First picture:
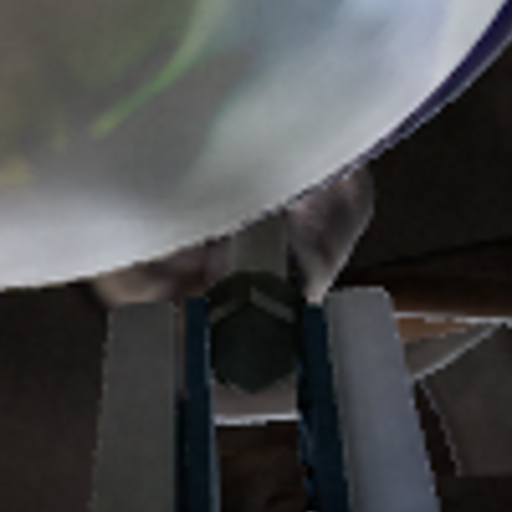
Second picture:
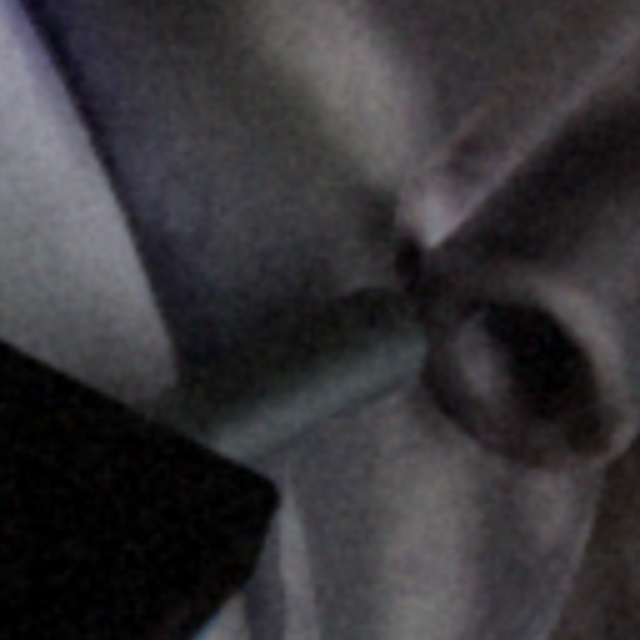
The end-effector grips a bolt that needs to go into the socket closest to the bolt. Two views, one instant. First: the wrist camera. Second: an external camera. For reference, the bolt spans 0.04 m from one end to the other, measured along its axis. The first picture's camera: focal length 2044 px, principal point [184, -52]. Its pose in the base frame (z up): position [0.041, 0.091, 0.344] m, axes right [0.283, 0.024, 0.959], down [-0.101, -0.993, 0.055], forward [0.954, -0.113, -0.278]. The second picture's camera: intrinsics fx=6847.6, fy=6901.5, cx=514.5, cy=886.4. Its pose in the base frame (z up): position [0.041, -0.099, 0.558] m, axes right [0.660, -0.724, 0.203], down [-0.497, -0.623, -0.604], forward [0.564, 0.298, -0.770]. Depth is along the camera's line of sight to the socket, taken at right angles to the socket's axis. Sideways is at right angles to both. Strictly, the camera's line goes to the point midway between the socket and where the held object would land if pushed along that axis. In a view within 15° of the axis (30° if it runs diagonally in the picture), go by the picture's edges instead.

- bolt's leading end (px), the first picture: [259, 229]
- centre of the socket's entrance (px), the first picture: [264, 268]
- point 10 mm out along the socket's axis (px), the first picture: [242, 304]
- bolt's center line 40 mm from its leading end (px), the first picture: [251, 350]
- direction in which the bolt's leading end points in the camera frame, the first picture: [0.05, -0.15, 0.99]
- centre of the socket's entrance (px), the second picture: [511, 365]
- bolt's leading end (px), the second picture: [388, 334]
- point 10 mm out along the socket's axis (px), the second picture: [410, 468]
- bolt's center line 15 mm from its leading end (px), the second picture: [221, 422]
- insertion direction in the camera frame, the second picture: [0.54, -0.59, 0.60]
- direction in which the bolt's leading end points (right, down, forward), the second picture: [0.57, -0.37, 0.74]
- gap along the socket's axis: 3.1 mm
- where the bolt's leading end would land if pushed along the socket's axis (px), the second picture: [420, 302]
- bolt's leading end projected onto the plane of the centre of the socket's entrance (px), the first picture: [266, 218]
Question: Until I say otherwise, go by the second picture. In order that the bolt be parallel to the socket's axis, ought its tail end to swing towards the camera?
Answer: no
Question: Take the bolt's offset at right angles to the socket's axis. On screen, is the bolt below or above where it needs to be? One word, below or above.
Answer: above
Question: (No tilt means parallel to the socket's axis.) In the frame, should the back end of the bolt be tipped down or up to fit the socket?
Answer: down
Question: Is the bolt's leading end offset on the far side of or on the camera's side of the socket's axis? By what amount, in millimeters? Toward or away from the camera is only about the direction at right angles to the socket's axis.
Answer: far side, 1.8 mm
